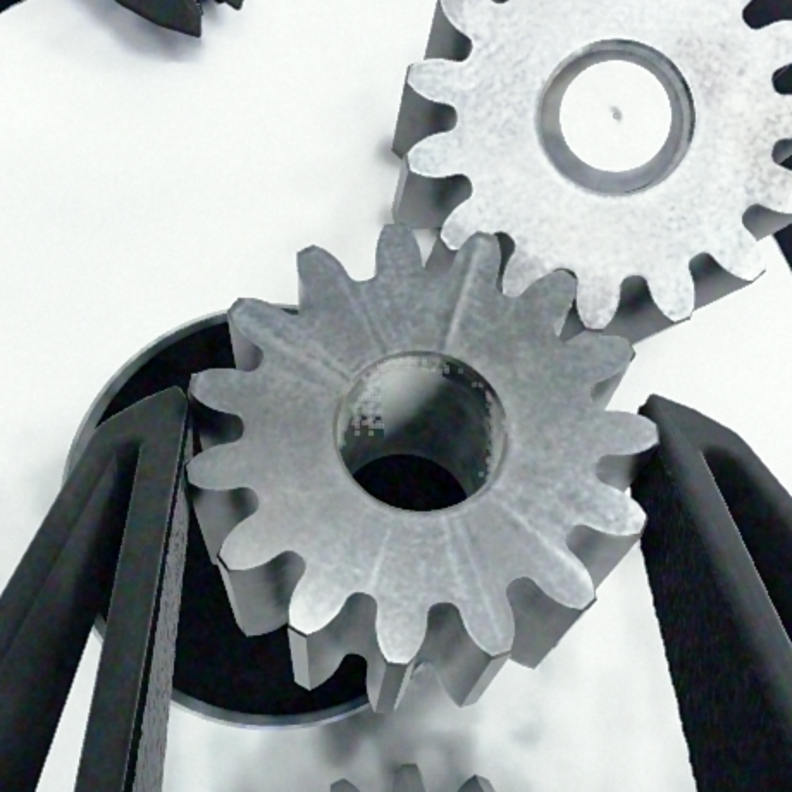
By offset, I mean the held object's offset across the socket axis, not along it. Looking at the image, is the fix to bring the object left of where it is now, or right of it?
The fix is to bring it left.

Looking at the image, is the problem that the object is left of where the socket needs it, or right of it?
It's right of it.

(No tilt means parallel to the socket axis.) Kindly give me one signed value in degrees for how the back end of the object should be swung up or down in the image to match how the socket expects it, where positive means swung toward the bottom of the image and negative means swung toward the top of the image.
+19°

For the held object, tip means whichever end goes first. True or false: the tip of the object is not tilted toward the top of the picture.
True
